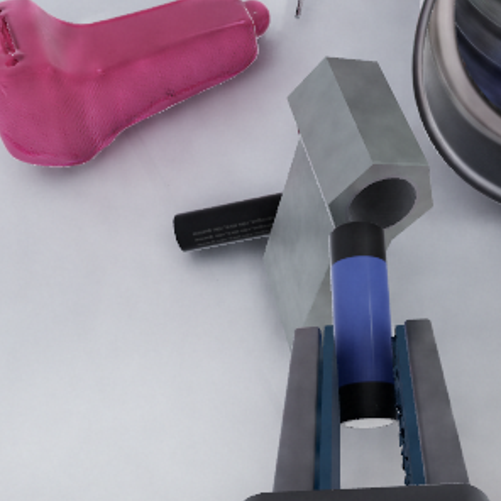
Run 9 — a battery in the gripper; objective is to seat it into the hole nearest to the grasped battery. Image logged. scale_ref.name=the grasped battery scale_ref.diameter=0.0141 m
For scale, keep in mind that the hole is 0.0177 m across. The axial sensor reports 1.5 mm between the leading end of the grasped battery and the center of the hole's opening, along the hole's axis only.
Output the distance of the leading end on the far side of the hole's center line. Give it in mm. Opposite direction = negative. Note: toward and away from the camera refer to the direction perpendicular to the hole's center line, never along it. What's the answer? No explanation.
2.3
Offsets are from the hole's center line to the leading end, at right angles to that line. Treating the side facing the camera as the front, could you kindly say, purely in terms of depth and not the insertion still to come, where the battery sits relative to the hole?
Behind it
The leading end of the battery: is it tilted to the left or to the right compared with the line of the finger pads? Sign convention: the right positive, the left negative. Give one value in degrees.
0
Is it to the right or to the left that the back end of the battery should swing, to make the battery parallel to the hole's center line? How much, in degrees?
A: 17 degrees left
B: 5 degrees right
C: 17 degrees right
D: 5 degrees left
C
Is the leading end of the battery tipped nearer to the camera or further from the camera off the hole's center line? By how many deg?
11 degrees nearer
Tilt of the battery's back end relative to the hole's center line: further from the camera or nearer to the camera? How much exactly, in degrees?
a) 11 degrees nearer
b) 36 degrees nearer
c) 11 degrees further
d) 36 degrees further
c
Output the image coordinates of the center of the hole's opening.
(382, 205)
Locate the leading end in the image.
(356, 228)
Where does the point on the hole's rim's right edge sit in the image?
(415, 190)
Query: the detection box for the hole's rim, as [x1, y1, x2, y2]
[348, 178, 416, 230]
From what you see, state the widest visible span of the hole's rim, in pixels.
72
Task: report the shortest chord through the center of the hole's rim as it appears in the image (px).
46
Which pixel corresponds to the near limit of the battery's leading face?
(349, 216)
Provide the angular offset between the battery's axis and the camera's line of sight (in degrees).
63
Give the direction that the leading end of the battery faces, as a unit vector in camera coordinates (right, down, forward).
[-0.04, -0.96, 0.26]
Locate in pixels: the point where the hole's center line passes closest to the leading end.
(384, 209)
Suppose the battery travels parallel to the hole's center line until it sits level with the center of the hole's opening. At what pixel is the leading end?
(354, 224)
